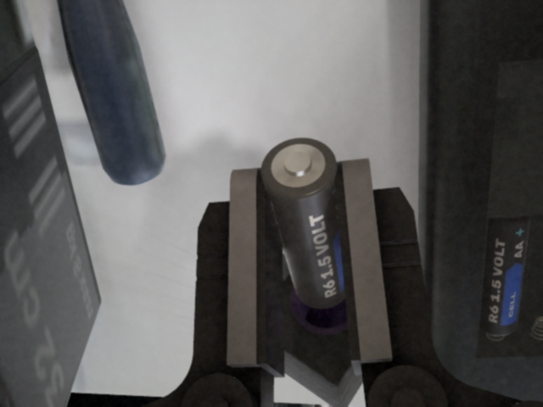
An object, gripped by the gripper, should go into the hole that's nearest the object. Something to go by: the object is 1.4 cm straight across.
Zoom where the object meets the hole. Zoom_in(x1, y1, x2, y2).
zoom_in(220, 150, 440, 370)
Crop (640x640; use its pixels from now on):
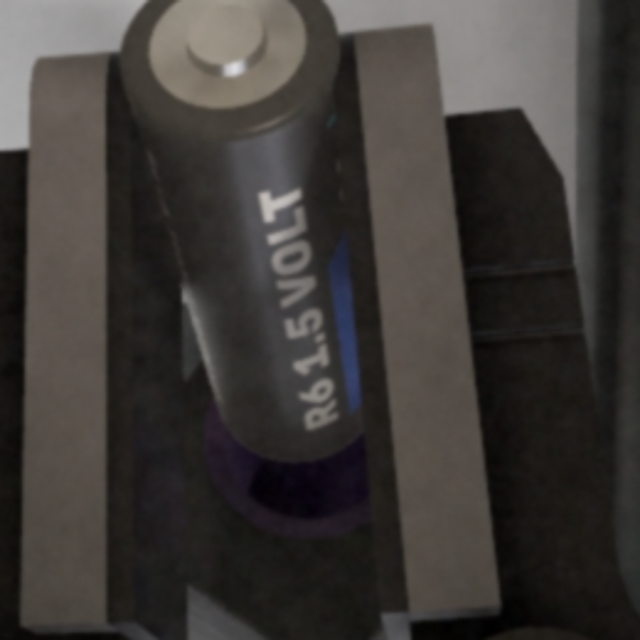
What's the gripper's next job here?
Tilt the object's tail end 6° nearer to the camera, pivoting on its leading end. Shift the object 2.4 mm nearer to the camera. Then push it straight in.
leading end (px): (297,390)
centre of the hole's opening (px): (308,434)
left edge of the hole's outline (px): (224,448)
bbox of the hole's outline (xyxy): [223, 354, 394, 518]
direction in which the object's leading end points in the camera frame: [0.16, 0.56, 0.81]
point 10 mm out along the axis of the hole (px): (301,394)
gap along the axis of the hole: 4.7 mm
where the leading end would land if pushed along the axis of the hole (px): (301,409)
